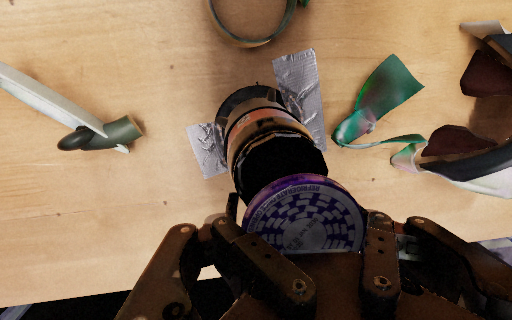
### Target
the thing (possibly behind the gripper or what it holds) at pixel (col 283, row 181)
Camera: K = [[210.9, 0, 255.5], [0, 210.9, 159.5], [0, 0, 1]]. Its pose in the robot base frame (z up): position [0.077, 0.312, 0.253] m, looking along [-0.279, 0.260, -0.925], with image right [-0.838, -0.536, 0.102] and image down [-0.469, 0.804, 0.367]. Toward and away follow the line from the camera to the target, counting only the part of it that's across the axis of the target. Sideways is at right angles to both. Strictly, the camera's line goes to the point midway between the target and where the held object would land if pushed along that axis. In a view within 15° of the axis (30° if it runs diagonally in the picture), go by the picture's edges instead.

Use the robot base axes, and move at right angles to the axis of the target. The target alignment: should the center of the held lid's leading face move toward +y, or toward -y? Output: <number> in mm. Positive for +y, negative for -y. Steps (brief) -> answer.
Move to the right ≈ 2.5 mm, along [-0.55, -0.84, 0.00]
Move further from the camera ≈ -18.7 mm, along [-0.84, 0.55, 0.00]
y: 2.5 × -0.84 + -18.7 × 0.55 = -12.4 mm
So: -12.4
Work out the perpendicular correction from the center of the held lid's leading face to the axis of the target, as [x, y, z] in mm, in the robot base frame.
[14.3, -12.3, 0.0]
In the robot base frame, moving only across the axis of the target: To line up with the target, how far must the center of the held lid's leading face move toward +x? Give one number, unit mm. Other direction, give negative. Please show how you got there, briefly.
Move to the right ≈ 2.5 mm, along [-0.55, -0.84, 0.00]
Move further from the camera ≈ -18.7 mm, along [-0.84, 0.55, 0.00]
x: 2.5 × -0.55 + -18.7 × -0.84 = 14.3 mm
So: 14.3
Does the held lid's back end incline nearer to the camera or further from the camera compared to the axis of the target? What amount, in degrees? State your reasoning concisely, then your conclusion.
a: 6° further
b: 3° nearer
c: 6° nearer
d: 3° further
If it were straight, the held lid would be seen about 43° from end-on
It's seen about 37° from end-on
Its back end leans 43 - 37 = 6° nearer to the camera, so its leading end points further from the camera
So: c
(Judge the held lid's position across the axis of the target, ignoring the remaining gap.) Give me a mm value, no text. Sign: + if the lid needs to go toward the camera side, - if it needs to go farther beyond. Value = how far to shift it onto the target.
18.7
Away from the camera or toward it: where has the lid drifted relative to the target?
Away from it
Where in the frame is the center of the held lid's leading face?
(300, 228)
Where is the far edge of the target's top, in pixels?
(298, 215)
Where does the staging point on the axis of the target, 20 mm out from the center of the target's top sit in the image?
(291, 197)
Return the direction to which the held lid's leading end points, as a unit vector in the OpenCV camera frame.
[-0.06, -0.27, 0.96]
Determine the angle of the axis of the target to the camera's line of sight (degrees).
30°
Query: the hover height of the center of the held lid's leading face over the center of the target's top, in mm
24.3 mm
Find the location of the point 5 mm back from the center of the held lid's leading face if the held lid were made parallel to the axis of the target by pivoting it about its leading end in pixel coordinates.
(303, 235)
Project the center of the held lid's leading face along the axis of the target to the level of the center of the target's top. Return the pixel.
(289, 204)
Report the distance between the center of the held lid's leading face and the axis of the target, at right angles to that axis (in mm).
18.9 mm
